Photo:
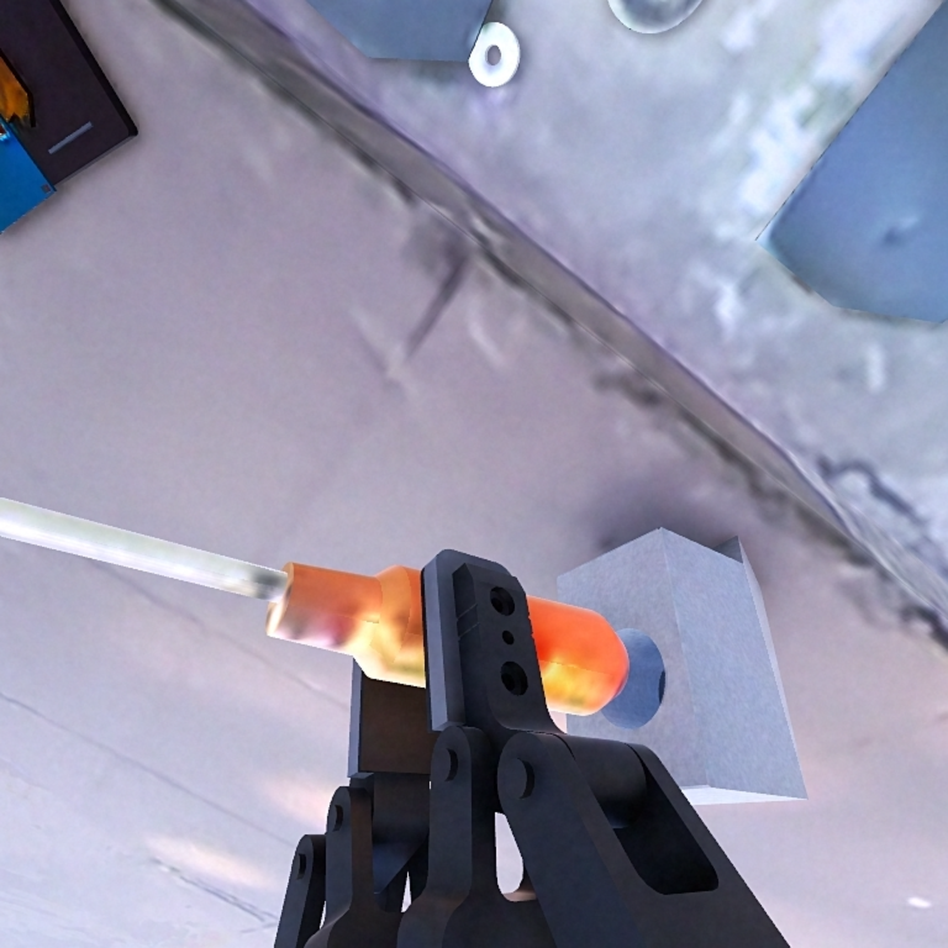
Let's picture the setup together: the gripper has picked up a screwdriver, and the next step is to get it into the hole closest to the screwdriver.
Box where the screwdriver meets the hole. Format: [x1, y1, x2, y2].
[300, 368, 880, 948]
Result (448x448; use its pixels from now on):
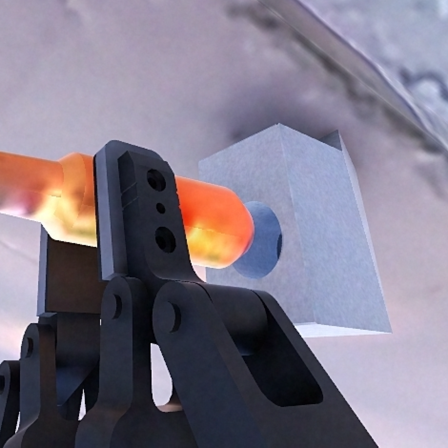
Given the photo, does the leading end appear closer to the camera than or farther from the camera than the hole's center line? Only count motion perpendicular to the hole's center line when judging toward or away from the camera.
Closer
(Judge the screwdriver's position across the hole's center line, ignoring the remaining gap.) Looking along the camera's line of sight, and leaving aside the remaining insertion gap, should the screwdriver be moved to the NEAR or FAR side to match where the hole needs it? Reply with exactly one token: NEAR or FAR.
FAR
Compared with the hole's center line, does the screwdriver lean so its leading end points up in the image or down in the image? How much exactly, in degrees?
1° up
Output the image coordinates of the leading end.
[236, 230]
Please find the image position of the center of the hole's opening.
[252, 238]
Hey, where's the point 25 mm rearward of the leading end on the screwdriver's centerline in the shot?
[185, 218]
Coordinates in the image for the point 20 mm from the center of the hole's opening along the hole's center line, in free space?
[217, 230]
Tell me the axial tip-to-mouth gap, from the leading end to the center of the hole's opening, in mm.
21
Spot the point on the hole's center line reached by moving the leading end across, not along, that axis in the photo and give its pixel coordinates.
[215, 229]
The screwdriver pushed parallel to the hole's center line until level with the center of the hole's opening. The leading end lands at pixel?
[273, 239]
